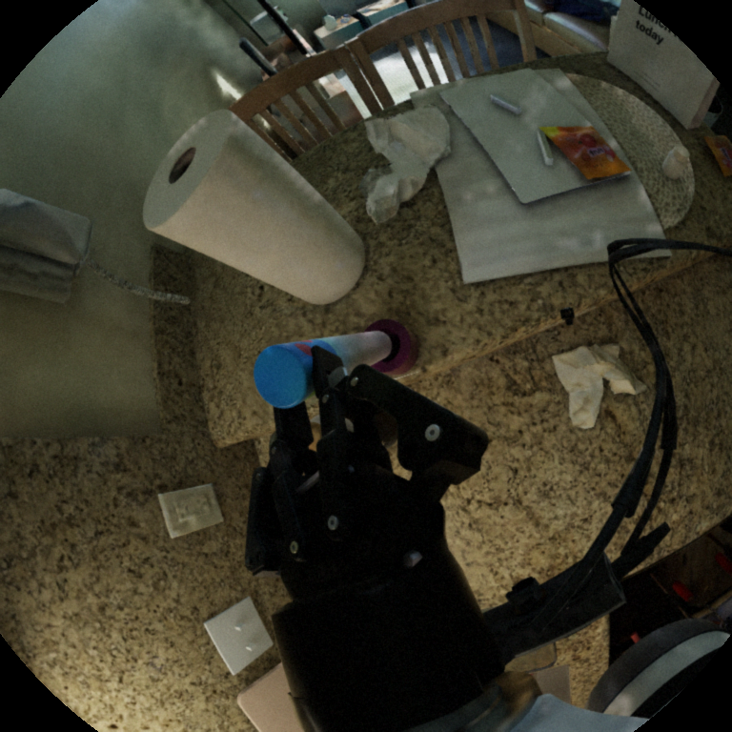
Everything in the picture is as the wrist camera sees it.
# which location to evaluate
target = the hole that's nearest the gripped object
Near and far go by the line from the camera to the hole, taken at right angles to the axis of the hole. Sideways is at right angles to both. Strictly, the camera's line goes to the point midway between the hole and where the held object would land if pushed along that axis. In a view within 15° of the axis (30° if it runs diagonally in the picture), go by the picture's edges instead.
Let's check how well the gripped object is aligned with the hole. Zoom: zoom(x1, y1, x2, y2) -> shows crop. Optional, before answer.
zoom(330, 280, 440, 390)
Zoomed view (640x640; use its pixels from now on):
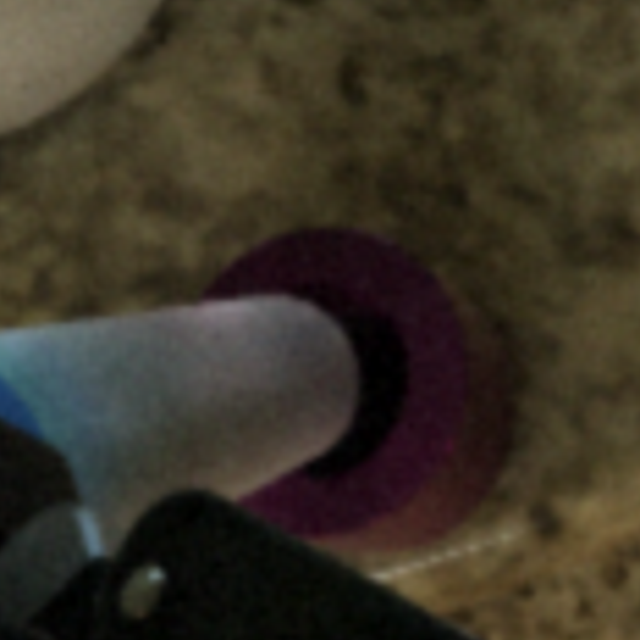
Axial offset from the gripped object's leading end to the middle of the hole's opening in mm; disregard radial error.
Hard to tell at this size: roughly 0 to 23 mm. A closer look would help.
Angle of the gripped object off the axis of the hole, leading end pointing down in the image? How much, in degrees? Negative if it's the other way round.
-10
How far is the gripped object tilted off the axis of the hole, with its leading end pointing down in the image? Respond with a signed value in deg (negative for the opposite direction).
-10
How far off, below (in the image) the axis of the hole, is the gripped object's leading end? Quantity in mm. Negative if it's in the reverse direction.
3
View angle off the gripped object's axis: 15°
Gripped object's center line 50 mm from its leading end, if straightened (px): (179, 336)
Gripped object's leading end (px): (278, 380)
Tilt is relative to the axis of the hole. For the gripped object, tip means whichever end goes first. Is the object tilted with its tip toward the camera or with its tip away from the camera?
It's tilted 12° with its tip away from the camera.
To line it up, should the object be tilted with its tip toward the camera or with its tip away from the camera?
Tilt it 12° with its tip toward the camera.
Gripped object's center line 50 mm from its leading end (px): (209, 406)
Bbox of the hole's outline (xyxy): [224, 282, 407, 479]
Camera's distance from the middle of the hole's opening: 37.2 cm
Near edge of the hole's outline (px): (399, 419)
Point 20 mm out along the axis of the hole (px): (280, 363)
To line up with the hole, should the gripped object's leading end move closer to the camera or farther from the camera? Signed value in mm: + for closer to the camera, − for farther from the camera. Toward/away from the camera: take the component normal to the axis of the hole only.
5
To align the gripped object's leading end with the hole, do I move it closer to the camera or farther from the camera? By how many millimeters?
Closer, 5 mm
